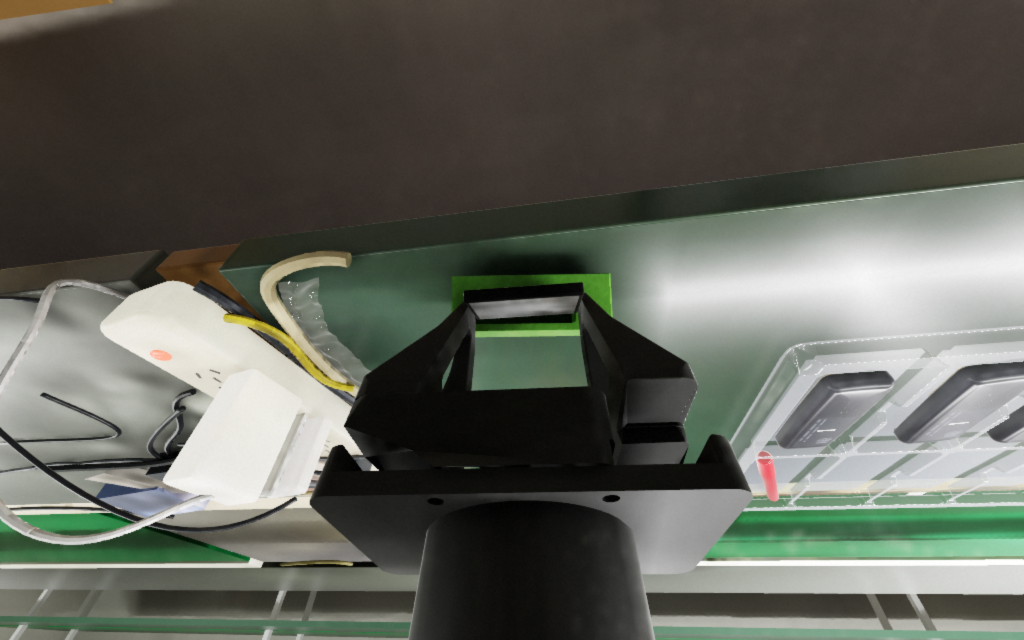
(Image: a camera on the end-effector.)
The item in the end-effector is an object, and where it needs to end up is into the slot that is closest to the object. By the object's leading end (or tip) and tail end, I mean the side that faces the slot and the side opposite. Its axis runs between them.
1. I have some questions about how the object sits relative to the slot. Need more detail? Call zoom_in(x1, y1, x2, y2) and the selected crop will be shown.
zoom_in(420, 200, 610, 390)
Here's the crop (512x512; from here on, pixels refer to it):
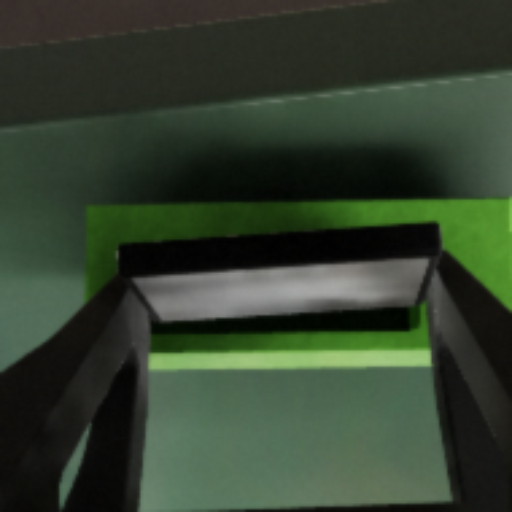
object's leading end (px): [287, 300]
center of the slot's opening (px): [278, 310]
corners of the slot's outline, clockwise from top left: [137, 290], [419, 285], [421, 330], [136, 335]
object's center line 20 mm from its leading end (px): [281, 271]
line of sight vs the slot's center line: 10°
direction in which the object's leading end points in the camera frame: [0.08, 0.22, 0.97]
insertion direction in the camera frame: [0.02, 0.16, 0.99]

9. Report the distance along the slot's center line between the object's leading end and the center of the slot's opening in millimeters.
Can't tell exactly from nearly end-on: roughly 0 to 10 mm. A side view would help.
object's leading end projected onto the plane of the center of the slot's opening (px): [286, 302]
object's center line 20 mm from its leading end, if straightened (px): [288, 278]

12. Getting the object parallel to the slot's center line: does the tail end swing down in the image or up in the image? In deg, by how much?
4° down

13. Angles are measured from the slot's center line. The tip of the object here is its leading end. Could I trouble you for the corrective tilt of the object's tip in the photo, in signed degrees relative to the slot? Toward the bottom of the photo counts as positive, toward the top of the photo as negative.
-4°

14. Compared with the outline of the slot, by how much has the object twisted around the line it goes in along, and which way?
Anticlockwise, 2°.

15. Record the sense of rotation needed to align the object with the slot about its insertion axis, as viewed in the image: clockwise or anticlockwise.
clockwise

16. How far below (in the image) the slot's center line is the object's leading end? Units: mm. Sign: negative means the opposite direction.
-1.4
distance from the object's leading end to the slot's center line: 2.2 mm
